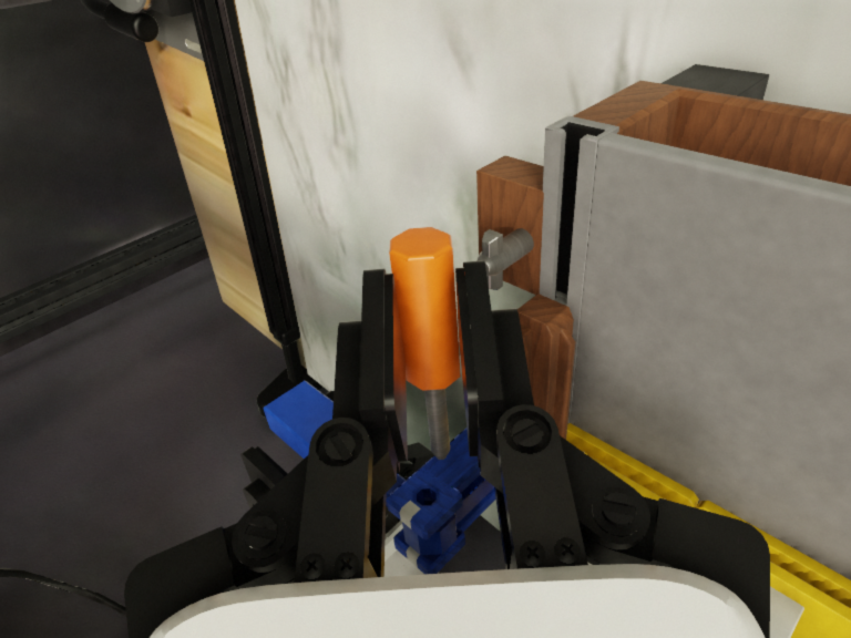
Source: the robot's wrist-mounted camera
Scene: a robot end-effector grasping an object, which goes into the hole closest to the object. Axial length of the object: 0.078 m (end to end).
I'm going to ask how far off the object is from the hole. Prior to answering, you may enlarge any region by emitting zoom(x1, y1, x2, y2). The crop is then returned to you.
zoom(350, 340, 520, 510)
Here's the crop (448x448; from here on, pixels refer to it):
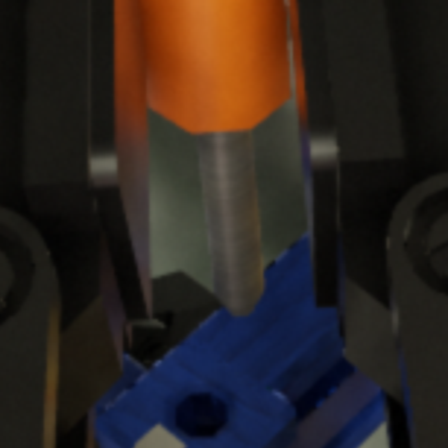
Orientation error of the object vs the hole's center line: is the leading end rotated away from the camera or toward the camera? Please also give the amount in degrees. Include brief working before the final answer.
If it were straight, the object would be seen about 40° from end-on
It's seen about 41° from end-on
Its back end leans 41 - 40 = 1° away from the camera, so its leading end points toward the camera
=> Toward, 1°
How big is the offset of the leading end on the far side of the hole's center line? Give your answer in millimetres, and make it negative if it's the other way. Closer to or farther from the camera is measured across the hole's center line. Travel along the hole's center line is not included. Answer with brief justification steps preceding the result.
Leading end at (241, 309), hole at (200, 409)
Gap along the axis ≈ 16.5 mm
Pushed straight in, it lands at (248, 395)
Its miss has a component of 9.5 px away from the camera
Scale that way ≈ 6.65 px/mm
Offset = 9.5 / 6.65 = 1.4 mm
=> 1.4
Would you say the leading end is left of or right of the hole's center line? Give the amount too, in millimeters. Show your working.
Leading end at (241, 309), hole at (200, 409)
Gap along the axis ≈ 16.5 mm
Pushed straight in, it lands at (248, 395)
Its miss has a component of 49.2 px right
Scale that way ≈ 7.98 px/mm
Offset = 49.2 / 7.98 = 6.2 mm
=> Right, 6.2 mm
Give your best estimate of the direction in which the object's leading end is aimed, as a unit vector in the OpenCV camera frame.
[0.08, 0.80, 0.60]
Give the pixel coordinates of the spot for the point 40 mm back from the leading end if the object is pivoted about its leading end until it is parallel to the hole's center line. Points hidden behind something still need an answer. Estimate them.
(220, 58)
